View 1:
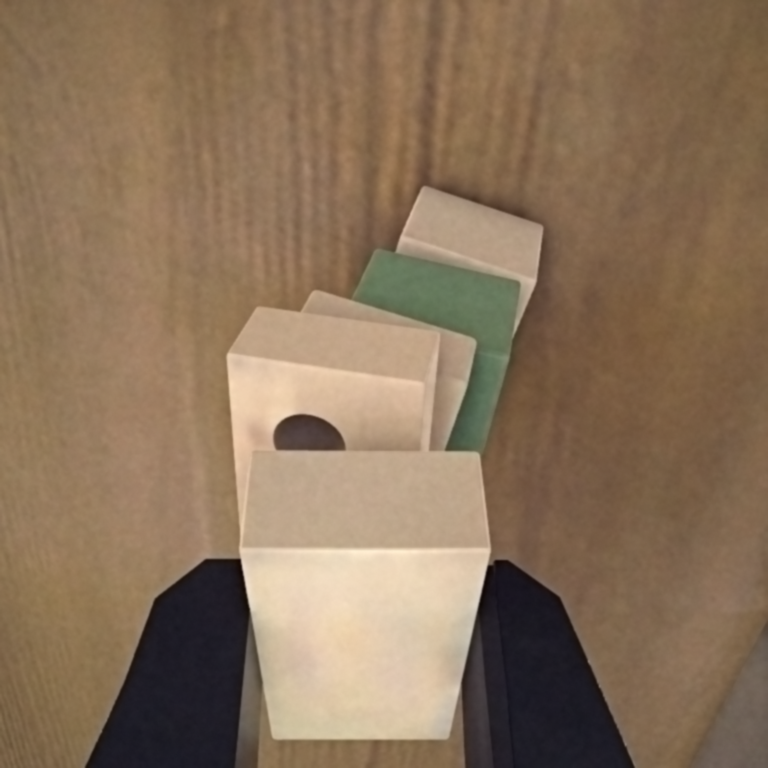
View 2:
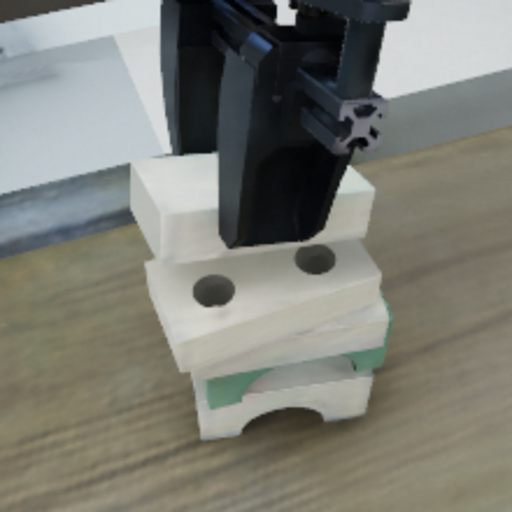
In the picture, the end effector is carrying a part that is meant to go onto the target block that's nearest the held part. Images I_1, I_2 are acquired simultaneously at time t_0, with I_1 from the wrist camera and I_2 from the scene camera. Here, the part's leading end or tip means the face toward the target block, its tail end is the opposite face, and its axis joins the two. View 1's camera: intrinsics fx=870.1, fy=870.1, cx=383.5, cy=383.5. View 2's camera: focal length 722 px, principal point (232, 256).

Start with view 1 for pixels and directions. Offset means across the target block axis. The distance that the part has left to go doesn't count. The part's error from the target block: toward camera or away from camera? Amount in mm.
Toward camera, 2.3 mm.
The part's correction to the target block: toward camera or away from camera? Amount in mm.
Away from camera, 2.3 mm.
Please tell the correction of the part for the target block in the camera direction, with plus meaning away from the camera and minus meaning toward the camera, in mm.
+2.3 mm
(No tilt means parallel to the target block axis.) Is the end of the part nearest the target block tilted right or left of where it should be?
left
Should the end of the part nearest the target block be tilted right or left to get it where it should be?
right
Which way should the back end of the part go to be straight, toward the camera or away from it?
Toward the camera, by 9°.
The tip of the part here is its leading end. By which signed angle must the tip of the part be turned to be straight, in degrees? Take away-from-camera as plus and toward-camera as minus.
+9°
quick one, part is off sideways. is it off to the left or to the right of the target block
to the right
